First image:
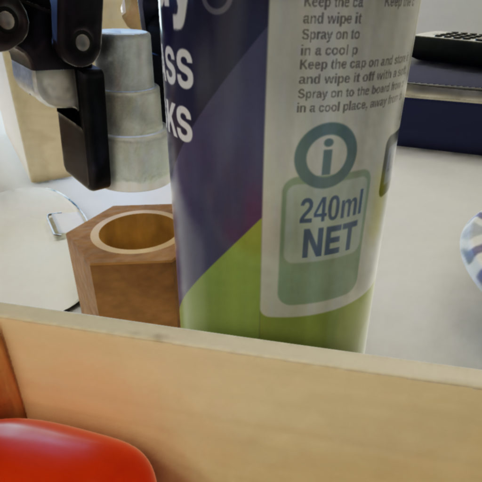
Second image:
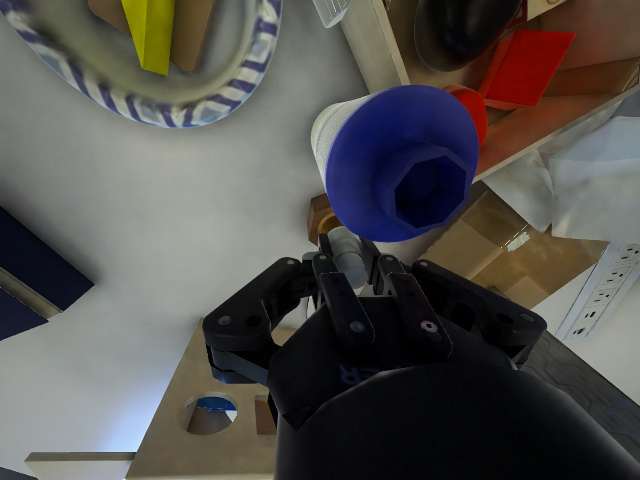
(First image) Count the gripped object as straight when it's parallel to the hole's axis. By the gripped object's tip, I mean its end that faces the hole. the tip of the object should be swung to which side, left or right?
right
